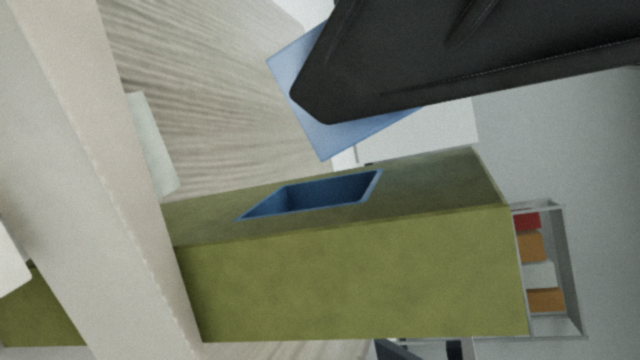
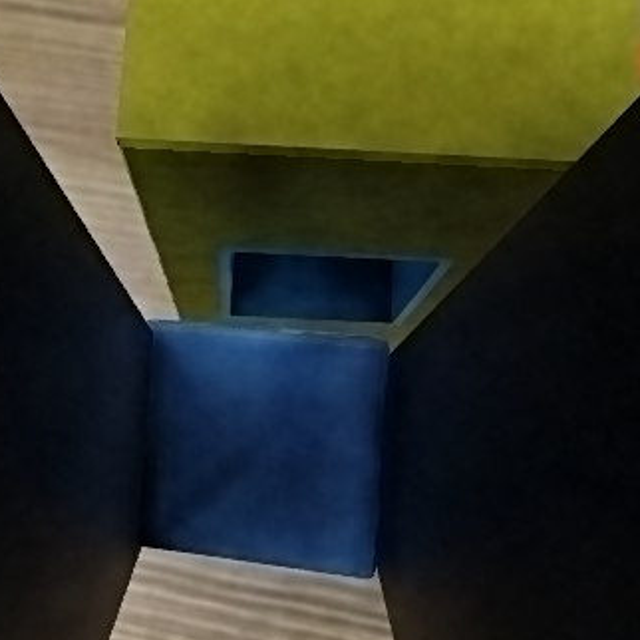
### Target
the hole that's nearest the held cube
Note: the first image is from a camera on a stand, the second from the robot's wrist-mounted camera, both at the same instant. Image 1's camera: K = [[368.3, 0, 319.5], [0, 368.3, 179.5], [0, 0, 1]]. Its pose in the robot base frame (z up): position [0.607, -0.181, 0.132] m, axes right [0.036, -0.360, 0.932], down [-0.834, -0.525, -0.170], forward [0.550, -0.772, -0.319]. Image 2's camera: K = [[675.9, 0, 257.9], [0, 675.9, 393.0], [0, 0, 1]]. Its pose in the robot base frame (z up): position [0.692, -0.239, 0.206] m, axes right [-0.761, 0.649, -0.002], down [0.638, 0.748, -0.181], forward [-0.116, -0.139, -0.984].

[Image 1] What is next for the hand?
Swing the held cube's rear end 15° right and 6° closer to the camera, pivoting on its leading end. Twist it 8° clockwise, as seen from its rear end. Move the held cube 20.3 mm left and 2.5 mm closer to the camera. Then slide it straight in.

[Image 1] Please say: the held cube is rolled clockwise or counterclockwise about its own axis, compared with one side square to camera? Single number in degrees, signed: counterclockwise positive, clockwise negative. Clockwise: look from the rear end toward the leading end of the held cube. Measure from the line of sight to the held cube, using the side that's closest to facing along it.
-2
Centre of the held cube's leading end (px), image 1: [377, 131]
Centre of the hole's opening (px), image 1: [314, 192]
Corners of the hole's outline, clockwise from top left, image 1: [237, 219], [284, 186], [379, 169], [359, 201]
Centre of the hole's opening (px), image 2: [321, 292]
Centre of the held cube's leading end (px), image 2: [276, 328]
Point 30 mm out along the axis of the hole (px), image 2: [315, 472]
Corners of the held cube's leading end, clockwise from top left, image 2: [136, 317], [392, 336], [383, 336], [198, 322]
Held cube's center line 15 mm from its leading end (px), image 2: [268, 436]
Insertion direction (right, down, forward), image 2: [0.05, -0.98, 0.18]
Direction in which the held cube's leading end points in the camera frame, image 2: [0.07, -0.99, -0.10]
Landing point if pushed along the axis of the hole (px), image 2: [280, 245]
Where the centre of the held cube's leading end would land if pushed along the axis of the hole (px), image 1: [386, 173]
